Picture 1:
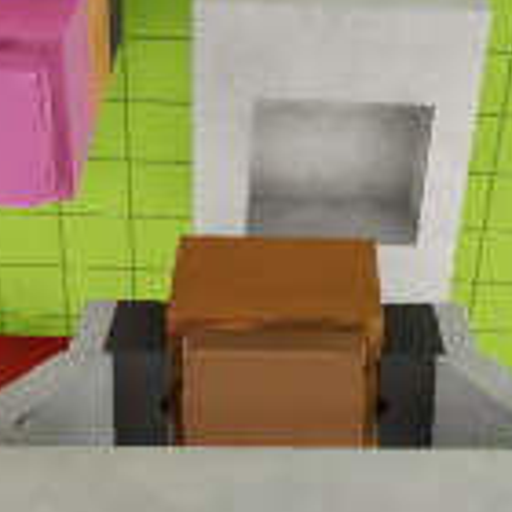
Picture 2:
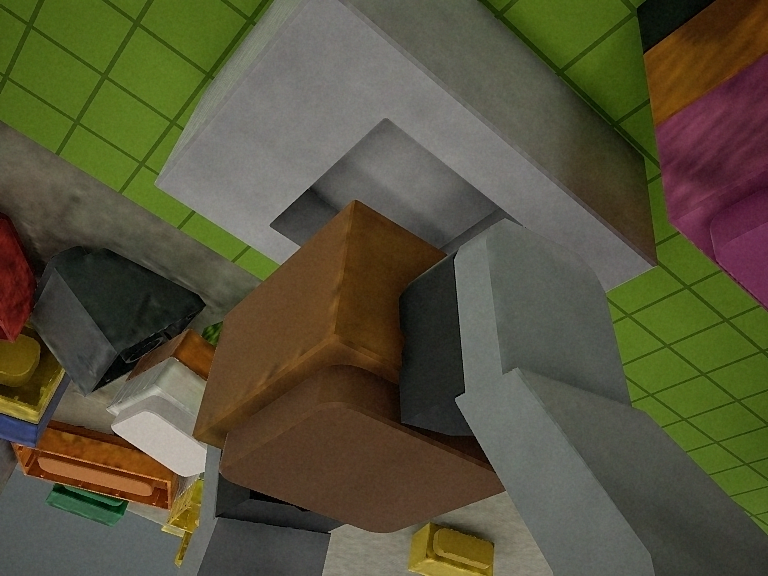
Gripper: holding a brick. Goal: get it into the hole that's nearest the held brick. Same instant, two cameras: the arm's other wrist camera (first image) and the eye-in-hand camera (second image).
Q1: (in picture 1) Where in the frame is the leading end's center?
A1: [276, 313]
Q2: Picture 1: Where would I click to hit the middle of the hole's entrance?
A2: [336, 175]
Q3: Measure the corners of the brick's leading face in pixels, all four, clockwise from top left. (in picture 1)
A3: [179, 233], [376, 237], [366, 387], [183, 383]
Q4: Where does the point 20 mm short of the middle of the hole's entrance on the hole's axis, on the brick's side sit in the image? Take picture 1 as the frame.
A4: [339, 248]
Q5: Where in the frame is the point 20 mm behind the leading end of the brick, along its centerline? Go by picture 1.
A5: [273, 404]
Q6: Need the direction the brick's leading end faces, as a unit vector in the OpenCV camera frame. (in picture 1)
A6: [0.01, -0.41, 0.91]
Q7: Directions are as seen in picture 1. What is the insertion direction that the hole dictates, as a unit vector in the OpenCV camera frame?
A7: [0.01, -0.48, 0.88]
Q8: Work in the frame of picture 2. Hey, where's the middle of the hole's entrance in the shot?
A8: [397, 230]
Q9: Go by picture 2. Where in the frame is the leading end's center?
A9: [380, 315]
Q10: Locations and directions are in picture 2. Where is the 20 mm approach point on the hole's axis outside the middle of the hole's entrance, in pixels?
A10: [380, 318]
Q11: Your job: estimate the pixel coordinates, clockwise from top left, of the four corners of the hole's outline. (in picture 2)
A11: [268, 225], [385, 116], [536, 235], [407, 316]
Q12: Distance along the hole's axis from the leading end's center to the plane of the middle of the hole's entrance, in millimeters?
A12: 29.0 mm
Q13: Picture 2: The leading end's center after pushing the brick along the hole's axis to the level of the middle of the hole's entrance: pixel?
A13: [408, 177]
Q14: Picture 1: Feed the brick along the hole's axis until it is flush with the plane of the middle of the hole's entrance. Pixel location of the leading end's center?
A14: [279, 200]
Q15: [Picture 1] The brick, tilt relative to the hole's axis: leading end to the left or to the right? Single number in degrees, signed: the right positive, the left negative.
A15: 0
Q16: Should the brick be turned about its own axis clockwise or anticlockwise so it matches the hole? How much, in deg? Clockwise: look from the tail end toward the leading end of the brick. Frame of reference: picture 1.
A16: clockwise, 1°
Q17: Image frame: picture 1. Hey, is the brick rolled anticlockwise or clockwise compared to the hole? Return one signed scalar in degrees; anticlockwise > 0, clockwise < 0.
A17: 1
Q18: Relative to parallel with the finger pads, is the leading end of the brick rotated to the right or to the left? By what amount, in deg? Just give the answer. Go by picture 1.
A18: right, 1°
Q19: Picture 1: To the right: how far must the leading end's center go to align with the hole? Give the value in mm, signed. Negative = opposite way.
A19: 10.7
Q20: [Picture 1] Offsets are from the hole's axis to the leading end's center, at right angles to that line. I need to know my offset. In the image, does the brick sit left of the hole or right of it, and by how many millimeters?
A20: Left of it, 10.7 mm
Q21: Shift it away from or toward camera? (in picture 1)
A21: Toward
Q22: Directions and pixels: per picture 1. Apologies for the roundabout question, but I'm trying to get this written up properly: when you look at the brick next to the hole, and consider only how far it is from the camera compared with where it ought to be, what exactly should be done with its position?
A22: Move it closer to the camera
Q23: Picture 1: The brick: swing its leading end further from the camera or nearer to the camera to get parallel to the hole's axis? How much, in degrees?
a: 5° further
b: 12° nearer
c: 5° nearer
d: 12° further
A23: c
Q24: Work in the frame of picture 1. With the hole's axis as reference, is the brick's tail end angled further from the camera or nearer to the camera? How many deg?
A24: nearer, 5°
